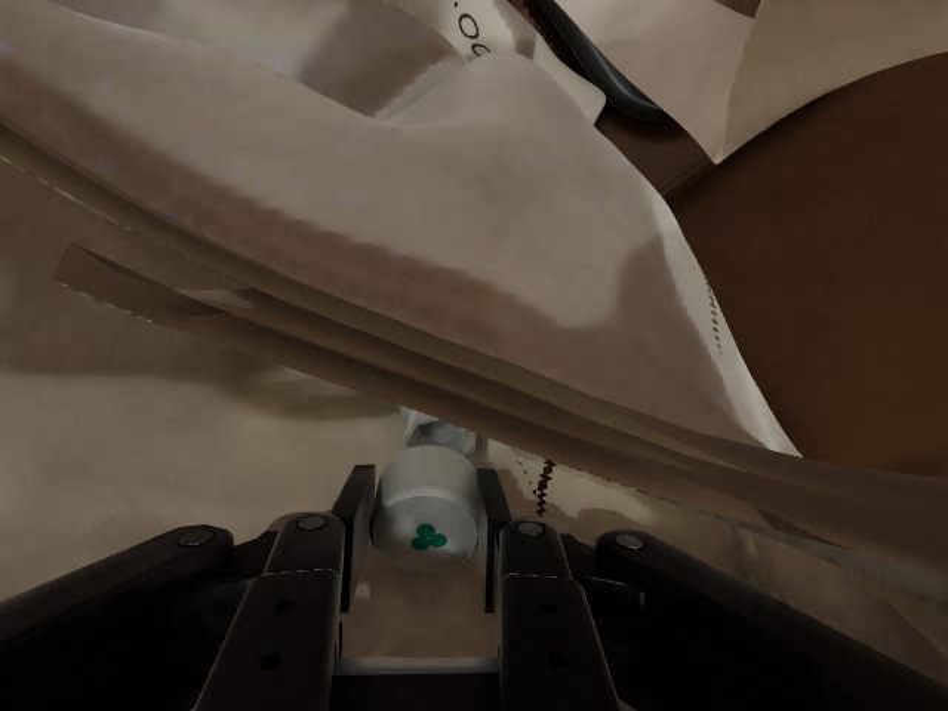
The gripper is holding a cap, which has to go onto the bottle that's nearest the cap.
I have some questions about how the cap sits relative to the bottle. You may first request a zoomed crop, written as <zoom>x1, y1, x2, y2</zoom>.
<zoom>340, 380, 520, 560</zoom>
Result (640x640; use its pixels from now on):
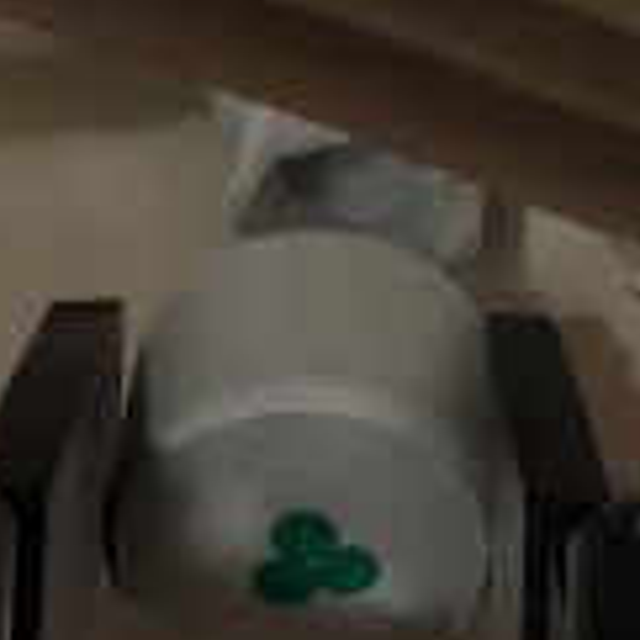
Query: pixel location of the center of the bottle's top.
x=349, y=234
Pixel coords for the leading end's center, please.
x=317, y=375
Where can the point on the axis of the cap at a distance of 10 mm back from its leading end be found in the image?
x=310, y=464
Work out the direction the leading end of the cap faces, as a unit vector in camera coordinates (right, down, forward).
[-0.03, -0.42, 0.90]
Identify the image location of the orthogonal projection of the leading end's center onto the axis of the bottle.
x=324, y=378
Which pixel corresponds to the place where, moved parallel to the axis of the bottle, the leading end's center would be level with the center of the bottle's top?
x=343, y=231
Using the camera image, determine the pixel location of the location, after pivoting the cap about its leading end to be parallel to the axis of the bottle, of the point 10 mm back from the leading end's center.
x=301, y=466
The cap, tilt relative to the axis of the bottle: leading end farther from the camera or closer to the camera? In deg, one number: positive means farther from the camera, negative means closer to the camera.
2
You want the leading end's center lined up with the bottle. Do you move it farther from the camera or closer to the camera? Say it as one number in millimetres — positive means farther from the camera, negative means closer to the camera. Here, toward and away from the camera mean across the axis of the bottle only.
0
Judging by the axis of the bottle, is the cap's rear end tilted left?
no
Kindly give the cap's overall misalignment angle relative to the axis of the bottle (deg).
4
